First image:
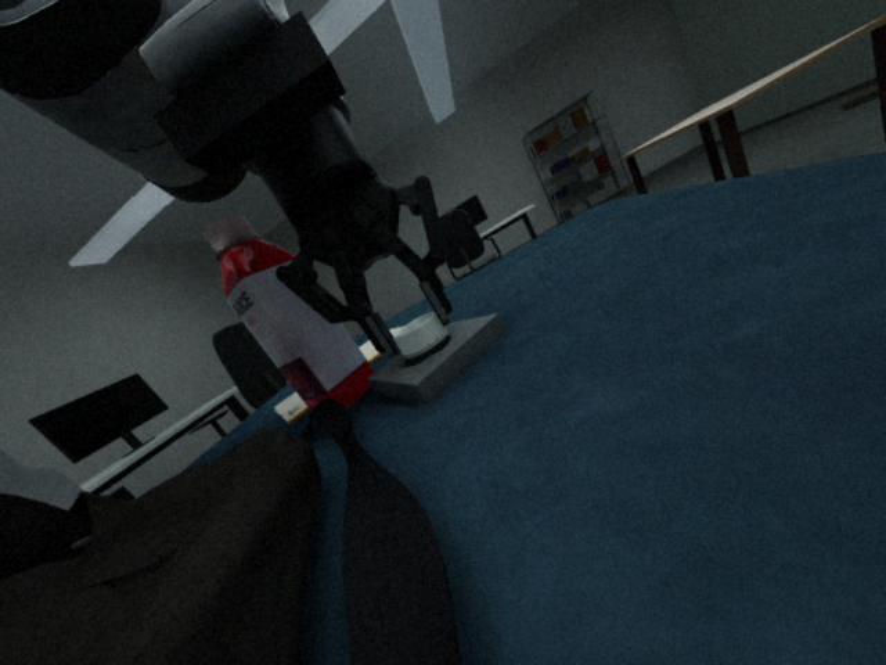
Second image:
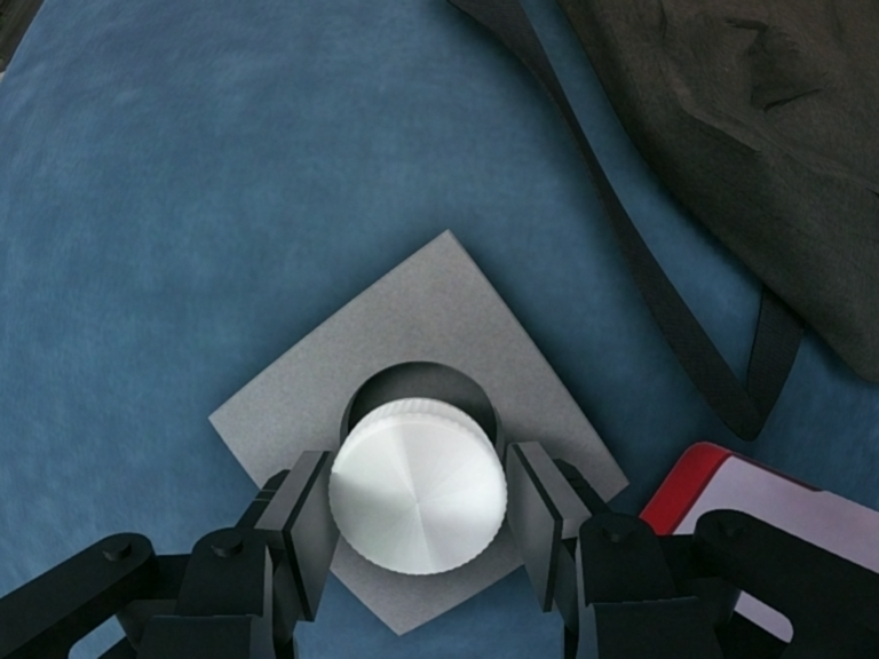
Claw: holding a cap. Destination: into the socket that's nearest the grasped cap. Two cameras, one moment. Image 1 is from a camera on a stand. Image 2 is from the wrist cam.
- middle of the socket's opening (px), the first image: (427, 350)
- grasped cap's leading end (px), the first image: (426, 344)
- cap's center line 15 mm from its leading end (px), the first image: (416, 328)
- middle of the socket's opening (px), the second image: (421, 444)
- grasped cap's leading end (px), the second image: (419, 473)
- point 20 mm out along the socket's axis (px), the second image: (420, 469)
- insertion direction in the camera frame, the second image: [-0.03, 0.00, 1.00]
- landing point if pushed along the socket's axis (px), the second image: (419, 470)
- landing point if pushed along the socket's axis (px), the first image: (428, 347)
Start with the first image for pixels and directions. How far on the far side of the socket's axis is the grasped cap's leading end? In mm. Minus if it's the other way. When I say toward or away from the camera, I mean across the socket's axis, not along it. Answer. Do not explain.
7.0
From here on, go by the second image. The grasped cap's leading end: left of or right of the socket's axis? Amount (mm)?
left, 0.2 mm
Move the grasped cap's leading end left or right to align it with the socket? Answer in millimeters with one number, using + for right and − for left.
0.2
